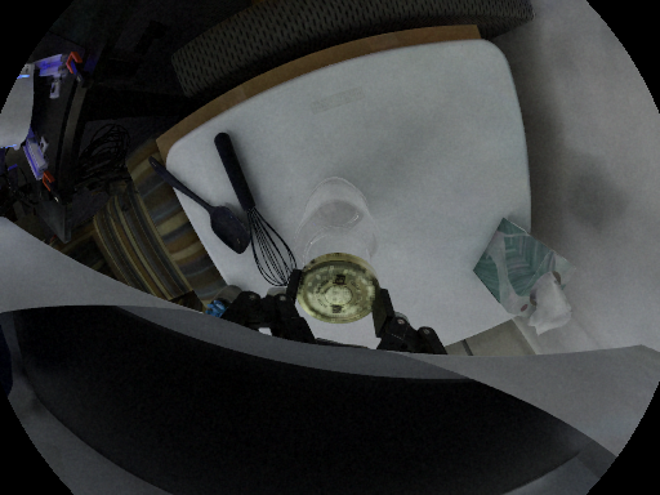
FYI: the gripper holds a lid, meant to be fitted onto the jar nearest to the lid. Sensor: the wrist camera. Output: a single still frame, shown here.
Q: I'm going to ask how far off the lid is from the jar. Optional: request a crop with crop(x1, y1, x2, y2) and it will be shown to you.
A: crop(260, 180, 420, 340)
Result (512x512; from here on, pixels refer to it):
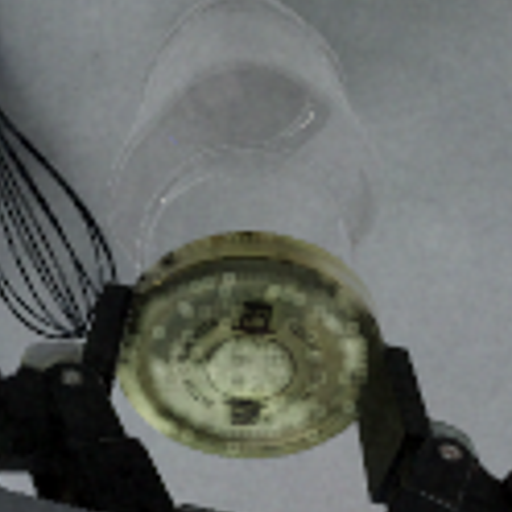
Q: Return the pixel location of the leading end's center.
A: [249, 341]
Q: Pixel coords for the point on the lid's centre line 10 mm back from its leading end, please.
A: [249, 368]
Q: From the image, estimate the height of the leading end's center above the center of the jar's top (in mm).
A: 21.6
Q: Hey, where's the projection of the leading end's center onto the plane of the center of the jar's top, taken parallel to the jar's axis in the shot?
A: [248, 295]
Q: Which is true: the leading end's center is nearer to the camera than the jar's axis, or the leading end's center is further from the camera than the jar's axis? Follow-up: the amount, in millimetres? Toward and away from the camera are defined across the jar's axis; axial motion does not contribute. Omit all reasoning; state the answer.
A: 8.5 mm further
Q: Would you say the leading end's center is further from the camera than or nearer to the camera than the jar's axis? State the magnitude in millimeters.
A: 8.5 mm further
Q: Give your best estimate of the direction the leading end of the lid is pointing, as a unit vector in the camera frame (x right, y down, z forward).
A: [0.04, -0.51, 0.86]
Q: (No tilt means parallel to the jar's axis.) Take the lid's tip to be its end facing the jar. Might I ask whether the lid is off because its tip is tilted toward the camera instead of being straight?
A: Yes
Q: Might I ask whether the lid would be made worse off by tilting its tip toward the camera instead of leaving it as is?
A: Yes
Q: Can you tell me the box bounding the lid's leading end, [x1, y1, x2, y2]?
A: [119, 229, 380, 432]
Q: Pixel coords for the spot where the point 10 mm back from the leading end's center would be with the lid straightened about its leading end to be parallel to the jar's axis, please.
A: [250, 366]
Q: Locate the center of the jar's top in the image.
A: [248, 268]
